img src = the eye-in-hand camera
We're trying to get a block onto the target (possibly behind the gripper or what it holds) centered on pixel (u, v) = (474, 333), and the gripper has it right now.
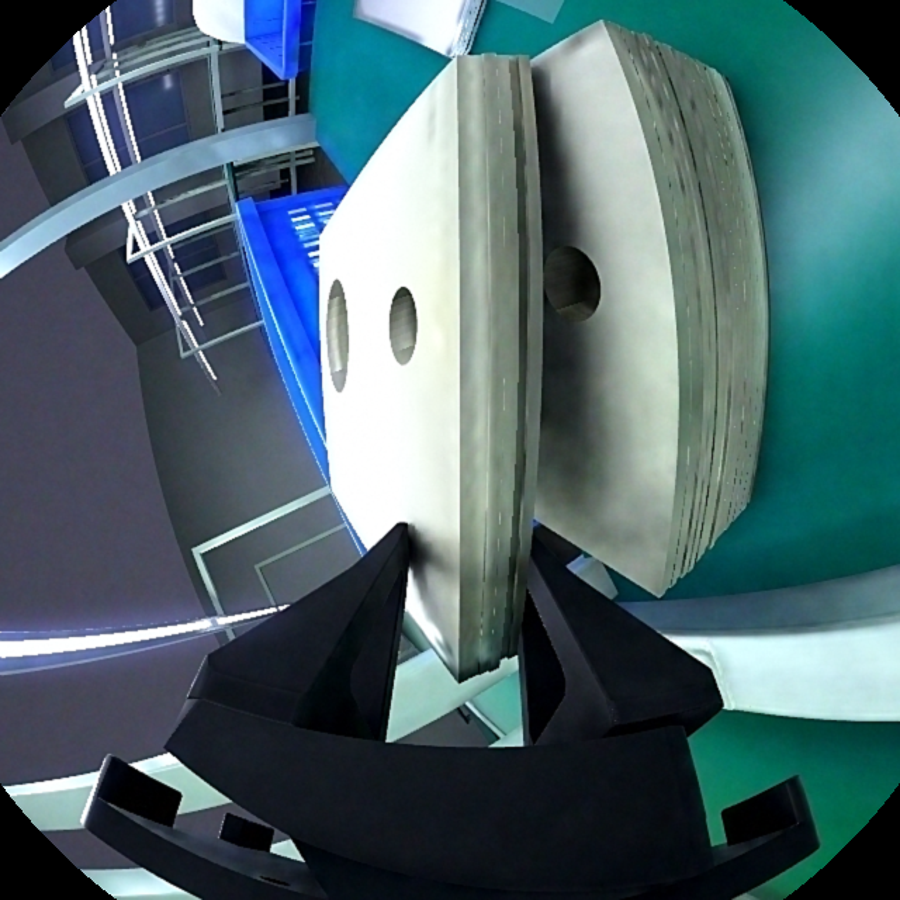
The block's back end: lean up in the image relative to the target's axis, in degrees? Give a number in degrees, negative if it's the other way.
16
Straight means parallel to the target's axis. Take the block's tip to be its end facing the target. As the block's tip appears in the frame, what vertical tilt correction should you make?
Tip tilted up
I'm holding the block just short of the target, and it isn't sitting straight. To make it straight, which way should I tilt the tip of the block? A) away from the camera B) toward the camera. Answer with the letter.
B
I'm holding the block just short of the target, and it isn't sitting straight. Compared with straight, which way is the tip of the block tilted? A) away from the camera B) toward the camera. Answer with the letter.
A
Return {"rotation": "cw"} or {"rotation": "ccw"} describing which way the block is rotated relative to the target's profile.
{"rotation": "ccw"}
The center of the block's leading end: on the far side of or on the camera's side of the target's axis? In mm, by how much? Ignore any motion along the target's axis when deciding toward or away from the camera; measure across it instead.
18.0 mm to the far side
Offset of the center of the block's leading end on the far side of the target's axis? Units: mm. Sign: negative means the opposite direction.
18.0
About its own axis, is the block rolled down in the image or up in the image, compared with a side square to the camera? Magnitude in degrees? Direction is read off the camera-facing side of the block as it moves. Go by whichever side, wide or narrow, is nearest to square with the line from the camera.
2° down
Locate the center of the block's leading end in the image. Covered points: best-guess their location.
[399, 355]
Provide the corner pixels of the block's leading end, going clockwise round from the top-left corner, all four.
[349, 225], [529, 54], [517, 655], [358, 478]
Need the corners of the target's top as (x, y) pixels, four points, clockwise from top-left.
[360, 201], [602, 17], [660, 599], [429, 451]
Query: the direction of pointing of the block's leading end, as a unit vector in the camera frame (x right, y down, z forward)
[0.89, -0.13, 0.44]
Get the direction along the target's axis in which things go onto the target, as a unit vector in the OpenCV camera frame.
[0.85, -0.40, 0.36]
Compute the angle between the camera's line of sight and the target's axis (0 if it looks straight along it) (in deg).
59
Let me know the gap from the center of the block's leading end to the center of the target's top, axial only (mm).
25.9
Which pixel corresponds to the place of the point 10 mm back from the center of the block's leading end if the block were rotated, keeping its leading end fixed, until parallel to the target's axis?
[376, 363]
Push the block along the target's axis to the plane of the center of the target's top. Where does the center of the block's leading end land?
[453, 337]
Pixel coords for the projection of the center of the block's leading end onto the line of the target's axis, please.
[415, 353]
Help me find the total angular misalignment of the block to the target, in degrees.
16
